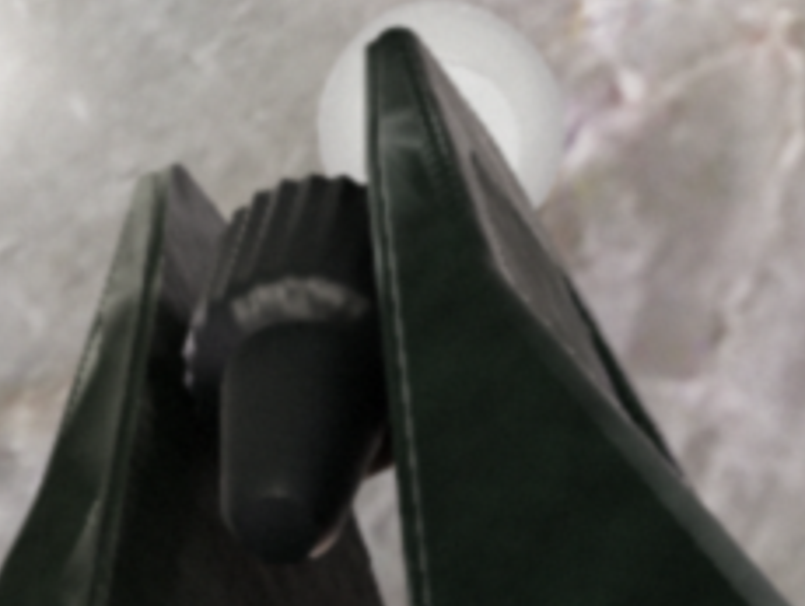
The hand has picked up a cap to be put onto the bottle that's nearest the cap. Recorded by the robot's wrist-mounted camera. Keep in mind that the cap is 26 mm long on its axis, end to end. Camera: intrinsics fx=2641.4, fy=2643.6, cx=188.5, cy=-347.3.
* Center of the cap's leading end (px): (331, 280)
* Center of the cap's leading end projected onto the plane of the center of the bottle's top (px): (346, 224)
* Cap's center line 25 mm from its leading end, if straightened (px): (316, 338)
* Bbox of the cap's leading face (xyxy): [212, 172, 452, 386]
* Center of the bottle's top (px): (443, 141)
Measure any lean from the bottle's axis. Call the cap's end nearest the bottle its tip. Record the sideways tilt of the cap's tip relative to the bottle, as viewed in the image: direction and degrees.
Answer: Right, 5°
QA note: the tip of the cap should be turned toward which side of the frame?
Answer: Left
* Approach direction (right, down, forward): [0.09, 0.11, 0.99]
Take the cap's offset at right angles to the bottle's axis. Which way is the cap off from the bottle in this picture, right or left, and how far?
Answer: Left, 7.4 mm
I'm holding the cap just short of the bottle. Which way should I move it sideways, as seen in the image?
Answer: Right.
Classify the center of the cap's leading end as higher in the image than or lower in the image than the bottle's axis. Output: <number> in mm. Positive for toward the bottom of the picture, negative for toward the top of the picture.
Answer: +6.2
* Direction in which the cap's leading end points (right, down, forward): [0.17, -0.30, 0.94]
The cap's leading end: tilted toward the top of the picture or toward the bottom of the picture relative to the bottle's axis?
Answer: Up
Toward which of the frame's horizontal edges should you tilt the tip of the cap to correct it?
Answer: Toward the bottom edge
